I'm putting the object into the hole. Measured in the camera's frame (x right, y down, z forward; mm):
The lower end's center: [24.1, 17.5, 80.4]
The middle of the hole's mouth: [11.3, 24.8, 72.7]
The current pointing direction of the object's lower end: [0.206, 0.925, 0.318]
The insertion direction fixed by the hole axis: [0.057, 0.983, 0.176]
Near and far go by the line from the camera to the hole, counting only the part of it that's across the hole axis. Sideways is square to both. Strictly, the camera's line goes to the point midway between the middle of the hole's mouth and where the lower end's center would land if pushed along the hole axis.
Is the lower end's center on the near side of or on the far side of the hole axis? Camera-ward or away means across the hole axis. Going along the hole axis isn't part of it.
far side

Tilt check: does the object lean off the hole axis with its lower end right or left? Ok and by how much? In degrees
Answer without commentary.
right, 7°

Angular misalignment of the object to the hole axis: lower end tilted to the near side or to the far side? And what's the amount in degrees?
far side, 10°

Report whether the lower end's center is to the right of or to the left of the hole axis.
right
